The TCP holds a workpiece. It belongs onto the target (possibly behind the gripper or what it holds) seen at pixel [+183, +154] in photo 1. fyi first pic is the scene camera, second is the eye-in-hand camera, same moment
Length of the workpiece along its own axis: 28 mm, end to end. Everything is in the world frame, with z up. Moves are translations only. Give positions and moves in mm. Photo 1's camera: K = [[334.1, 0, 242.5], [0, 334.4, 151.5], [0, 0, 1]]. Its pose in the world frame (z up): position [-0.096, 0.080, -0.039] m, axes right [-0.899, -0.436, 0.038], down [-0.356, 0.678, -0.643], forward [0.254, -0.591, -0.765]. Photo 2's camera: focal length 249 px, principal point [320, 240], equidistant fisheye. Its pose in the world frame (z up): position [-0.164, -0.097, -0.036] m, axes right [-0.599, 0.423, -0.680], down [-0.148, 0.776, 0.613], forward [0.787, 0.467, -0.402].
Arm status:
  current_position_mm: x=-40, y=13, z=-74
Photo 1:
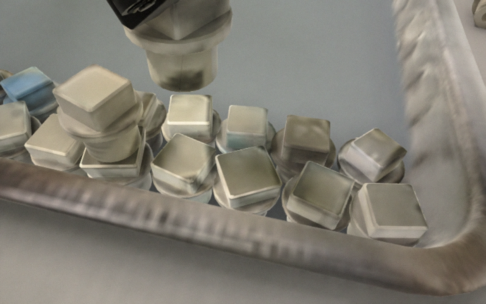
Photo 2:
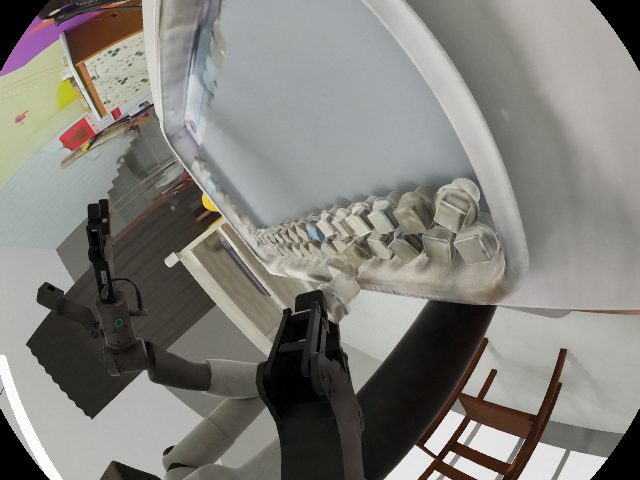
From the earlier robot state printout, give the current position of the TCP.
x=-40, y=13, z=-74

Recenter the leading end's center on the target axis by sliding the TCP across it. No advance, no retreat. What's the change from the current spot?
x=3, y=3, z=0
